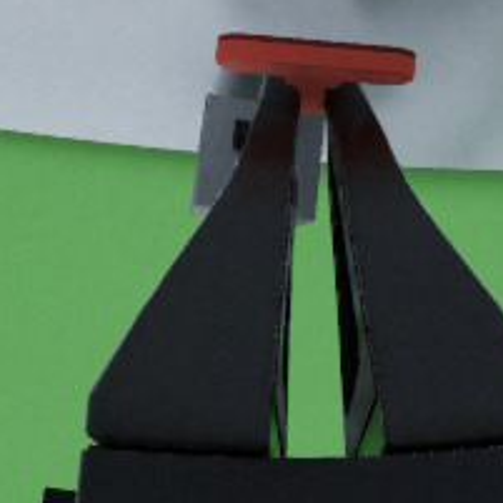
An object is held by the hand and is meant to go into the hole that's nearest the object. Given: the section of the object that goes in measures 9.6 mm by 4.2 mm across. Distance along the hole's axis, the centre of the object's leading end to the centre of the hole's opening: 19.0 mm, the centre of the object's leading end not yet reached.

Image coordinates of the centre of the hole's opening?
(261, 138)

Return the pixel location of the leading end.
(311, 105)

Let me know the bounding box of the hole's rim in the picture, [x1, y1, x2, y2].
[231, 118, 290, 158]

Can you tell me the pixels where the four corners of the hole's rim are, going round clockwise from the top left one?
(235, 118), (290, 126), (287, 158), (231, 150)

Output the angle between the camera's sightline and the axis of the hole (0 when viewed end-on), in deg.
12°

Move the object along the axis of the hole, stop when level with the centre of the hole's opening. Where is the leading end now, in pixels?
(295, 122)

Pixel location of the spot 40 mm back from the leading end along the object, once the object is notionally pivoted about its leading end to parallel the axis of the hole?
(359, 50)

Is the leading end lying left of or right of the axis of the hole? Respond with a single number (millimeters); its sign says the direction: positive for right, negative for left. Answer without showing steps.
8.0

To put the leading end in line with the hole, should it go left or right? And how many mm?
left, 8.0 mm

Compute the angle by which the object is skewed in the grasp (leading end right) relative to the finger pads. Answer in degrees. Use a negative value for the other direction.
1

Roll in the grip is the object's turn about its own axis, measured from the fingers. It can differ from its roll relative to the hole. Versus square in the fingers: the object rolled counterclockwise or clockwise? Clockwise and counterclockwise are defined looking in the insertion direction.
clockwise

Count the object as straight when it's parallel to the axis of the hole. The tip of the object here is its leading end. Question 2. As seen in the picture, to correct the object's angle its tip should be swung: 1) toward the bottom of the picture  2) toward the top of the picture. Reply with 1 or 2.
1

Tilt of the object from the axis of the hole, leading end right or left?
right

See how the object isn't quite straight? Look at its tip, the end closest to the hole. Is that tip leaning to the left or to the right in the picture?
Right

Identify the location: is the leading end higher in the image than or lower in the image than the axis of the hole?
higher
